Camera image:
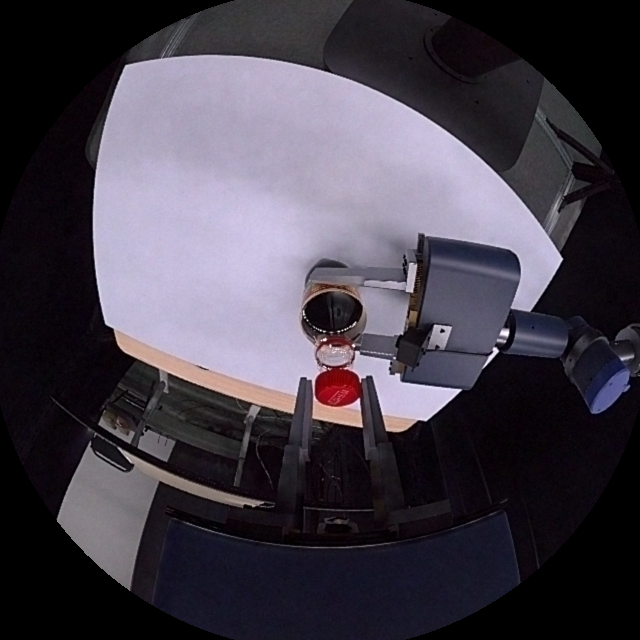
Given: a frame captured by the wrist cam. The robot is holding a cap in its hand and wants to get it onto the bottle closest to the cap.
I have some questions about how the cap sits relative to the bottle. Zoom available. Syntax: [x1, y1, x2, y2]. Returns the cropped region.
[300, 320, 400, 420]
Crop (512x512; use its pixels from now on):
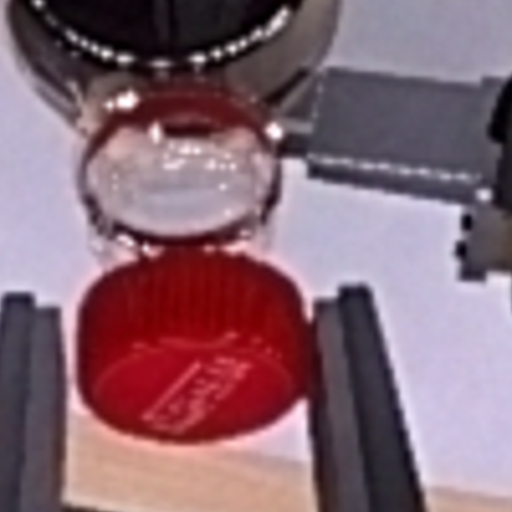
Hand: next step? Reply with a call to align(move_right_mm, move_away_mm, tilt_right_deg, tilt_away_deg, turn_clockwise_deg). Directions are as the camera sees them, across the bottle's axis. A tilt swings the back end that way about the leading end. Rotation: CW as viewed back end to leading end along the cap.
align(-0.3, 1.9, 1, -6, 0)
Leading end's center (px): (191, 314)
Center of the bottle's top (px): (184, 246)
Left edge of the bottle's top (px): (94, 251)
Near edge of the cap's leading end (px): (186, 245)
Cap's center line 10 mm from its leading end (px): (193, 379)
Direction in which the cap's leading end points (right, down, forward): [0.02, -0.65, 0.76]
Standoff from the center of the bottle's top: 14 mm
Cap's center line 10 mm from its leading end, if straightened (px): (194, 375)
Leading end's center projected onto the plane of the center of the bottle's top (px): (186, 236)
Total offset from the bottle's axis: 2 mm
